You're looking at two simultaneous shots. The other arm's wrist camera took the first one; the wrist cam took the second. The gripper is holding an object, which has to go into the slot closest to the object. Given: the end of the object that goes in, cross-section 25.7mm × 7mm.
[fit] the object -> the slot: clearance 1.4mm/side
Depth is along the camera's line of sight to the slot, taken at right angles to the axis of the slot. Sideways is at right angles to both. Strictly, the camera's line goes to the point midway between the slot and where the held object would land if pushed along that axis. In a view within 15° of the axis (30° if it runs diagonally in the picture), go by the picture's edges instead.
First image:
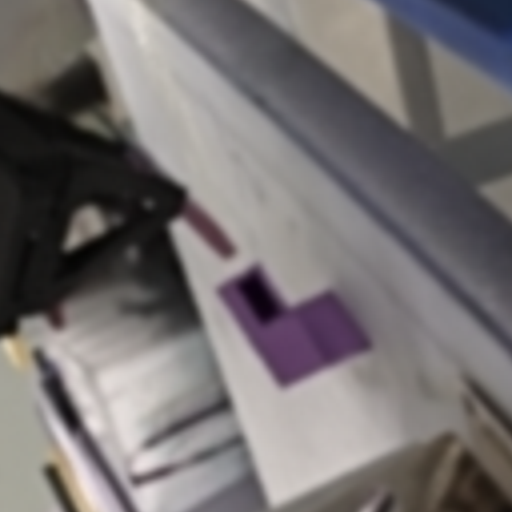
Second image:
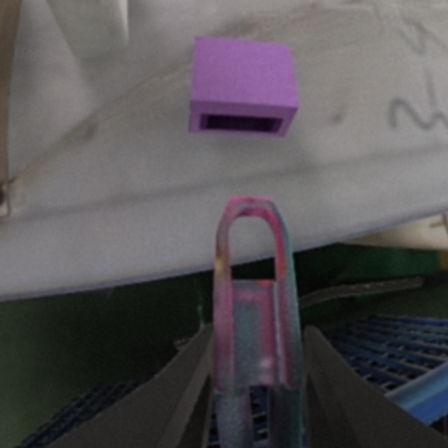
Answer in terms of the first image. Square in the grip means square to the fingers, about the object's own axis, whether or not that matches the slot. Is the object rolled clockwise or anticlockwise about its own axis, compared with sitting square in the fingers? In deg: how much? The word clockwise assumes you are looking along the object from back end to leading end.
clockwise, 9°
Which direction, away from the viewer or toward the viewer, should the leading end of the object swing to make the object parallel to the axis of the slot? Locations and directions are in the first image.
toward
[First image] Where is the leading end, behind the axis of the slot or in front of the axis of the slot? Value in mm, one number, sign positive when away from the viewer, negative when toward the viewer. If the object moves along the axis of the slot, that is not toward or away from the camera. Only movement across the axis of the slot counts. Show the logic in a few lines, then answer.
The first image: leading end at (226, 247), slot at (259, 298)
The second image: leading end at (250, 201), slot at (241, 123)
Let g be the gap along the axis, d the offset away from the first image's camera, and s the offset to the right in the first image
s ≈ -0.2 mm
In the first image it looks 26.4 mm out along the axis: 0.71 g + 0.71 d = 26.4
In the second image it looks 2.3 mm across the axis (right is positive): 0.98 d - 0.19 s = 2.3
Solving: g = 34.9 mm, d = 2.3 mm
Final answer: 2.3
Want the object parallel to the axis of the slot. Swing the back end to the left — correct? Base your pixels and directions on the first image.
no
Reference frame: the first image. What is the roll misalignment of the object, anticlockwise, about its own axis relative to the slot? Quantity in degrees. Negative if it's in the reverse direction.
2
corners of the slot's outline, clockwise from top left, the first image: (237, 285), (256, 274), (281, 310), (261, 322)
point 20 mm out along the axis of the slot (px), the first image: (242, 271)
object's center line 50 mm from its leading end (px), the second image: (256, 336)
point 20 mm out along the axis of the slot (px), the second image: (243, 165)
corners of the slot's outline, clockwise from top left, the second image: (207, 115), (276, 119), (271, 131), (206, 128)
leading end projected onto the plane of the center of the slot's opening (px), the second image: (246, 123)
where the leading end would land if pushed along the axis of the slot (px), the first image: (256, 295)
